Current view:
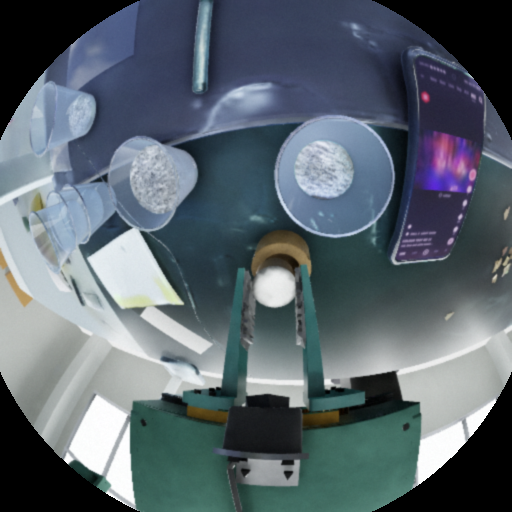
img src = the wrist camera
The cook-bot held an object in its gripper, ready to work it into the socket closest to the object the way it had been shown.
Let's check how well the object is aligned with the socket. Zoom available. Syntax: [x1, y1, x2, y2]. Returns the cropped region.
[230, 230, 330, 330]
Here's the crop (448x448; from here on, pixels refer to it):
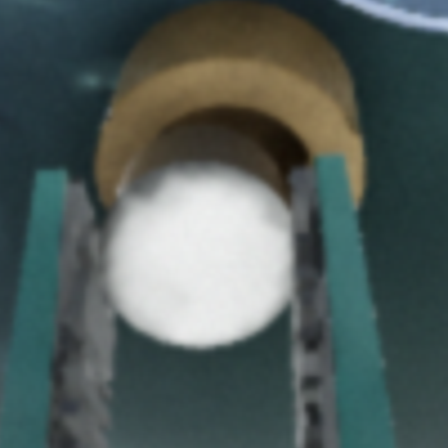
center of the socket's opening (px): [228, 180]
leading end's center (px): [202, 201]
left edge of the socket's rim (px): [142, 171]
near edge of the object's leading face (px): [209, 122]
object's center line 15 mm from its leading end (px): [199, 241]
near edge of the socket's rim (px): [237, 105]
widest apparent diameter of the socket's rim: 172 px
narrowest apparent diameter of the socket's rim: 142 px
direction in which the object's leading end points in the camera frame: [0.12, -0.31, 0.94]
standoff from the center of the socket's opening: 4.5 mm
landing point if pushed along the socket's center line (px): [204, 186]
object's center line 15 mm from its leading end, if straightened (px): [194, 258]
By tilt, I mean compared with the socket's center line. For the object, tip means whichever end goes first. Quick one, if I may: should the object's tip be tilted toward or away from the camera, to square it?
Toward
